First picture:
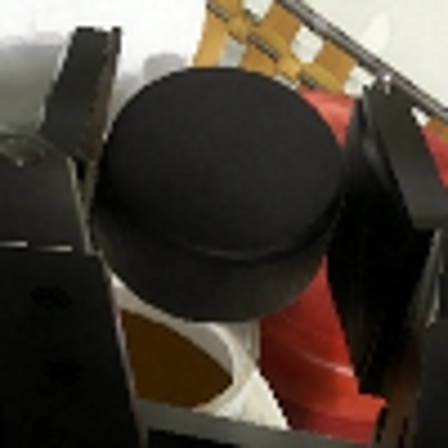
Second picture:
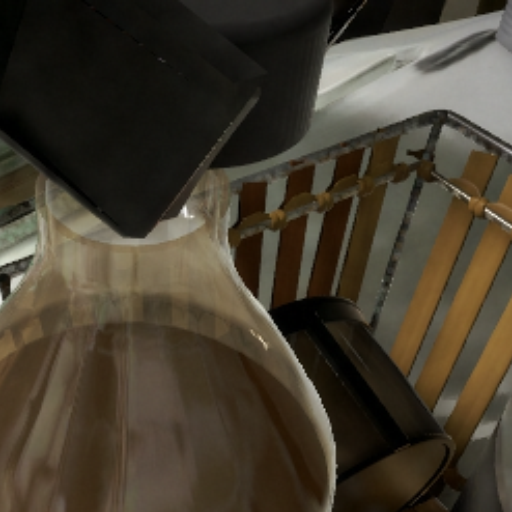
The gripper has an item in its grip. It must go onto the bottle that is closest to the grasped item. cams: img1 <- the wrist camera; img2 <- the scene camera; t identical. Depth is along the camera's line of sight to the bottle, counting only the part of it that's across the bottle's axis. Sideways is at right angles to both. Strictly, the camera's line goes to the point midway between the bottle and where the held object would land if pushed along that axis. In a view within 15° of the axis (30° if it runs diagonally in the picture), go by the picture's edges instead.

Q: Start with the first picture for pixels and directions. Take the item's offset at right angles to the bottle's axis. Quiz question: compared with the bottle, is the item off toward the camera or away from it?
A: Away from it

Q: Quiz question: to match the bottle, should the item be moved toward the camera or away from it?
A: Toward it

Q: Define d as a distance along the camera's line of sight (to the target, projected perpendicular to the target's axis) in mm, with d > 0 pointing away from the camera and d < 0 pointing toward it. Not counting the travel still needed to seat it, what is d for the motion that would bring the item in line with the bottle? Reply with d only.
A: -7

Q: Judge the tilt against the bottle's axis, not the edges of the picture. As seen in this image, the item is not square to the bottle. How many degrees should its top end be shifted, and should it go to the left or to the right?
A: 6 degrees, to the right

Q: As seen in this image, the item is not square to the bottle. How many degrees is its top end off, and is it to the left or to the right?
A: 6 degrees, to the left
